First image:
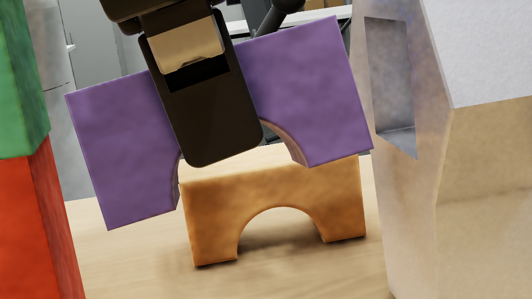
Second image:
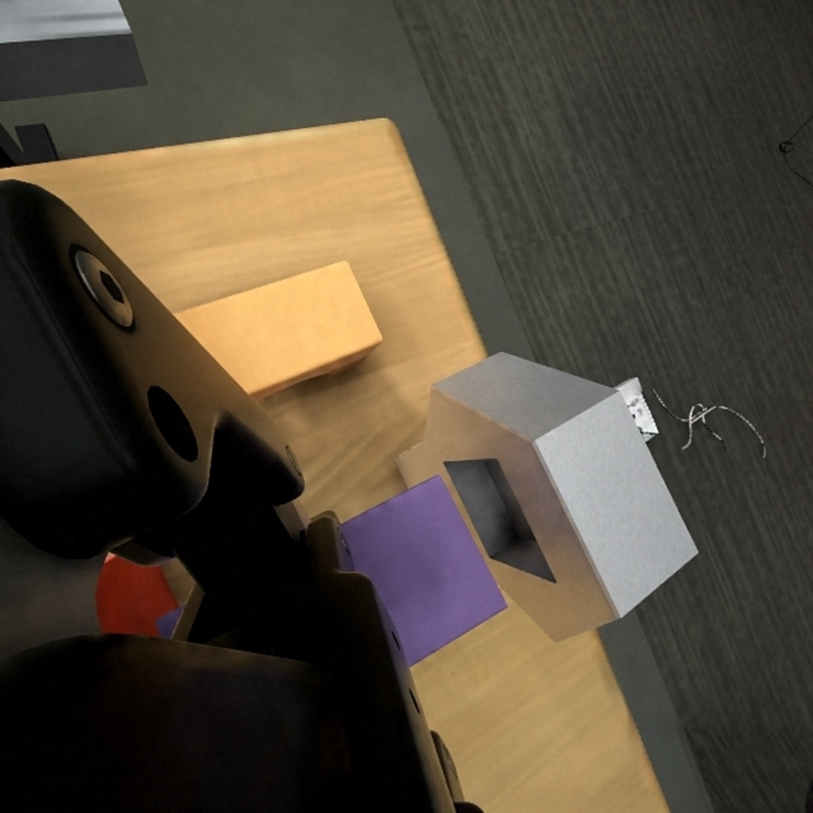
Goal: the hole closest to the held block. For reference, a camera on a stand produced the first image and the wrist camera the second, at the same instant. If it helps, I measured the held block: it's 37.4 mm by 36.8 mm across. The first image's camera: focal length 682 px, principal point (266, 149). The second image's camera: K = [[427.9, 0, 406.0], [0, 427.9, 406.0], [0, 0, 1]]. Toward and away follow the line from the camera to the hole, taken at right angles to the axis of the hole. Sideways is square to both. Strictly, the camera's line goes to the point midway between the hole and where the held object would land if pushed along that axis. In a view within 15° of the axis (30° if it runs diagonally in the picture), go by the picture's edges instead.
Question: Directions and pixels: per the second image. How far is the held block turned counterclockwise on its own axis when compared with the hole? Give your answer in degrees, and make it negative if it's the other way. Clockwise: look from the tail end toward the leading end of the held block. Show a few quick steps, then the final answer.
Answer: Across its leading end, its midline runs from (428, 479) to (487, 595)
Matched to the hole, that would run from (430, 479) to (483, 592)
So it's rolled about 11° counterclockwise
=> 11
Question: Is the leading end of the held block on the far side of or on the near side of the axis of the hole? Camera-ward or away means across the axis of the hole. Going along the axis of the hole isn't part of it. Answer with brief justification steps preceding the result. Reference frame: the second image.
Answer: The second image: leading end at (457, 536), hole at (492, 514)
The first image: leading end at (341, 84), hole at (389, 83)
Let g be the gap along the axis, d the offset away from the second image's camera, and s the offset downward in the second image
s ≈ -0.2 mm
In the second image it looks 12.2 mm out along the axis: 0.92 g + 0.38 d = 12.2
In the first image it looks -2.0 mm across the axis (down is positive): 0.99 d - 0.14 s = -2.0
Solving: g = 14.1 mm, d = -2.0 mm
=> near side
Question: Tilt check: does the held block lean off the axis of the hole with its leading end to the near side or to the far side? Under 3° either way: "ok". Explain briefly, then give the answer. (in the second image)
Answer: If it were straight, the held block would be seen about 73° from end-on
It's seen about 80° from end-on
Its tail end leans 80 - 73 = 7° to the far side, so its leading end points to the near side
=> near side
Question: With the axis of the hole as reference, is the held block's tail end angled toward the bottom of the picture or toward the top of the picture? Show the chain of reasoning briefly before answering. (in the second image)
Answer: Leading end at (457, 536)
20 mm back along its center line: (397, 569)
If it were straight, that would be at (399, 572)
The difference has a component of 4.0 px toward the top of the picture
At about 3.7 px/mm, that's 4.0 / 3.7 = 1.1 mm
Its tail end leans asin(1.1 / 20) = 3° that way, so its leading end points toward the bottom of the picture
=> up
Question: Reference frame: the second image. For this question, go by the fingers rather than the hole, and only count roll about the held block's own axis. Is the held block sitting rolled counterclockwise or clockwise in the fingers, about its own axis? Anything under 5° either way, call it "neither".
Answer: counterclockwise
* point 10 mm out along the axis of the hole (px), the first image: (356, 89)
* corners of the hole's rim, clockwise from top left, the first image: (363, 16), (405, 21), (418, 161), (375, 133)
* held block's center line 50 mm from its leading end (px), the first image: (178, 134)
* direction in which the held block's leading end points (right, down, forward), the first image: [0.95, -0.29, 0.07]
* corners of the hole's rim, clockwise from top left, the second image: (442, 461), (496, 458), (557, 584), (489, 557)
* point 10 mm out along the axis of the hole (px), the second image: (466, 531)
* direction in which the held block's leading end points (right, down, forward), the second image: [0.89, -0.42, 0.21]
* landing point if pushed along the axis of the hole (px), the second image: (494, 512)
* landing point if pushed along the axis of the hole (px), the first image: (387, 77)
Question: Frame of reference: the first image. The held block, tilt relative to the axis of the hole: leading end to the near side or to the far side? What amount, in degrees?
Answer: near side, 2°
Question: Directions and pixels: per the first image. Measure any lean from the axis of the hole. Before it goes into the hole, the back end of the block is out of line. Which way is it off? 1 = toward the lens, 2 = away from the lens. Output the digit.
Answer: 2
